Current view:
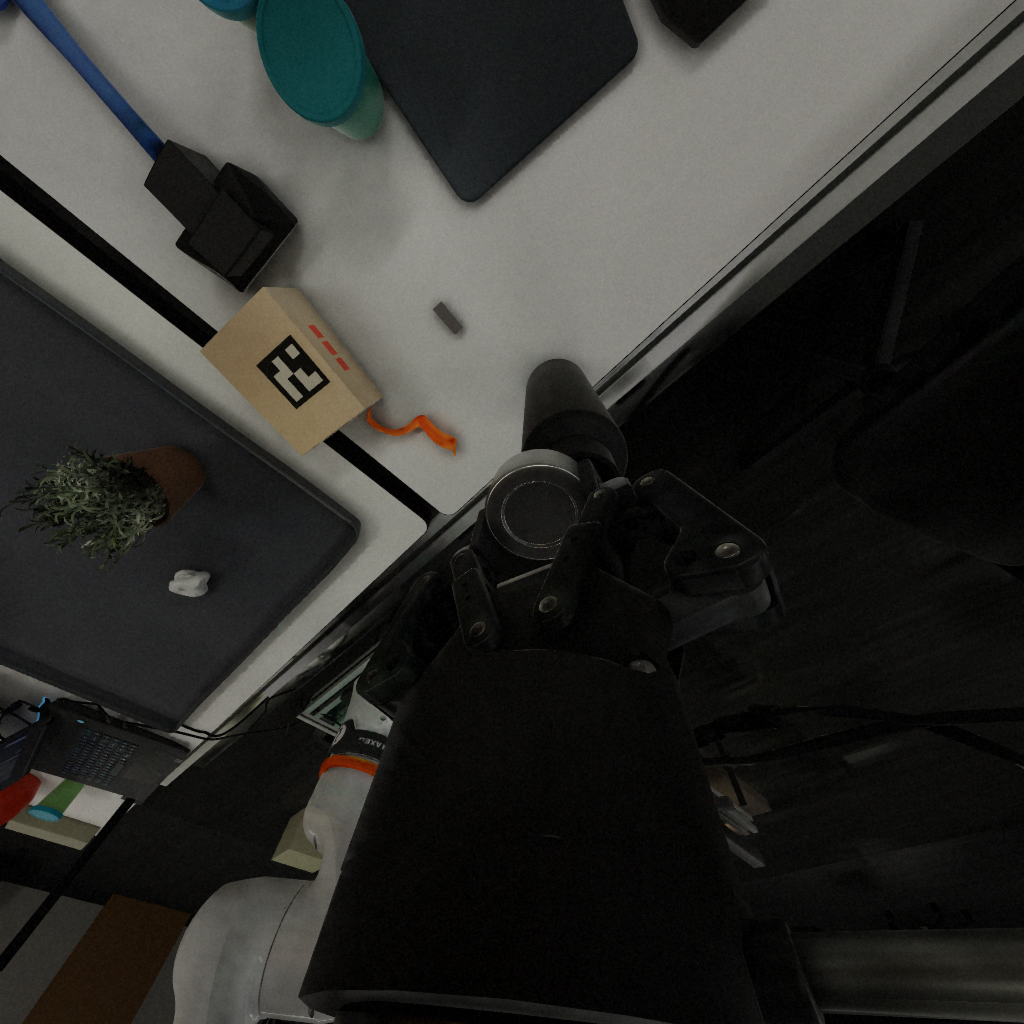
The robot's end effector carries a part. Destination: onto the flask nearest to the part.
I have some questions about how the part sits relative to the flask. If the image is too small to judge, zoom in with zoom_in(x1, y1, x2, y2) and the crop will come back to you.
zoom_in(360, 310, 660, 610)
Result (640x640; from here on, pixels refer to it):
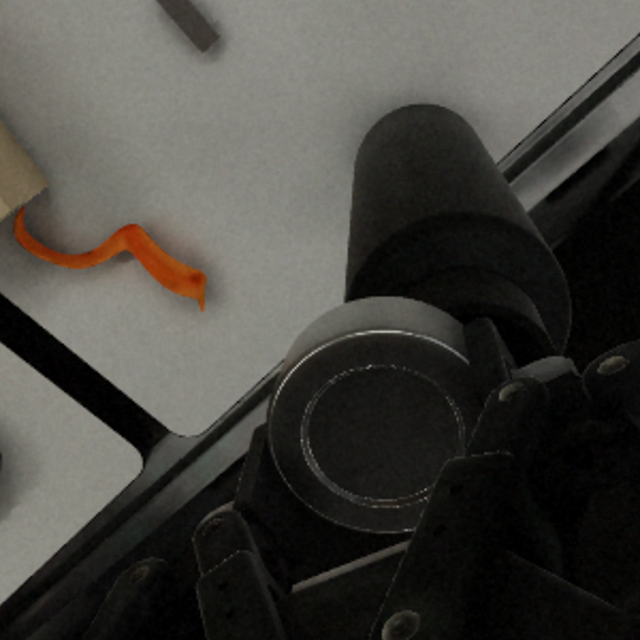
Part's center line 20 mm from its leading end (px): (382, 436)
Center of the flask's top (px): (470, 386)
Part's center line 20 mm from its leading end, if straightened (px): (387, 438)
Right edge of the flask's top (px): (562, 372)
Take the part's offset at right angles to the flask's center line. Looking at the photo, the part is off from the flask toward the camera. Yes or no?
Yes
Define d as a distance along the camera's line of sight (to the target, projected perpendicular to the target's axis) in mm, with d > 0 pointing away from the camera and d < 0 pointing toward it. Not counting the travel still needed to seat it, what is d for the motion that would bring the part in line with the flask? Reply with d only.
5.9
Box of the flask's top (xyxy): [381, 302, 560, 460]
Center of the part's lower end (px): (385, 399)
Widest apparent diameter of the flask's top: 182 px
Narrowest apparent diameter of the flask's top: 157 px
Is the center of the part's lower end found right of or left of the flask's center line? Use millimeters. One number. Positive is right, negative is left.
-22.7
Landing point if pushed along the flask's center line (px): (384, 379)
